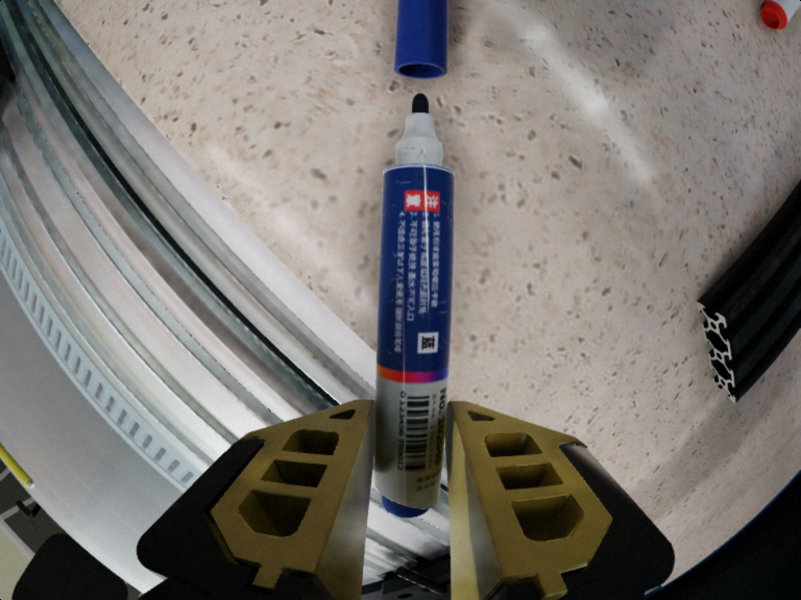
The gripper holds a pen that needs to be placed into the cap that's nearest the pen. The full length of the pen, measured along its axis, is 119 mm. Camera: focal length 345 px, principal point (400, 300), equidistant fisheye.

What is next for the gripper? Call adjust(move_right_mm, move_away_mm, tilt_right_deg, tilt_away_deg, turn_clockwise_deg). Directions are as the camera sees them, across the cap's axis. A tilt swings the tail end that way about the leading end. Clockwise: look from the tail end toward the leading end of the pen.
adjust(-0.2, 5.1, -1, 14, 0)

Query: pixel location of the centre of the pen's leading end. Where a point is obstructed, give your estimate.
(420, 93)

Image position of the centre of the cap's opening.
(420, 71)

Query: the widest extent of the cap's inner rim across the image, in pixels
43 px

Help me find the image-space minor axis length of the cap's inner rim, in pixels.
13 px

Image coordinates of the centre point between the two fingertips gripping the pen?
(410, 414)

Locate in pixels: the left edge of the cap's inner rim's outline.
(398, 70)

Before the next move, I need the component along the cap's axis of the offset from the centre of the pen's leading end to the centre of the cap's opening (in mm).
8.7 mm

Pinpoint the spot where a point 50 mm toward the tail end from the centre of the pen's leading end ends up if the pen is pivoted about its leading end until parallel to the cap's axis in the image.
(412, 268)

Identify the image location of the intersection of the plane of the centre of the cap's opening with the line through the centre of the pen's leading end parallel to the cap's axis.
(421, 65)
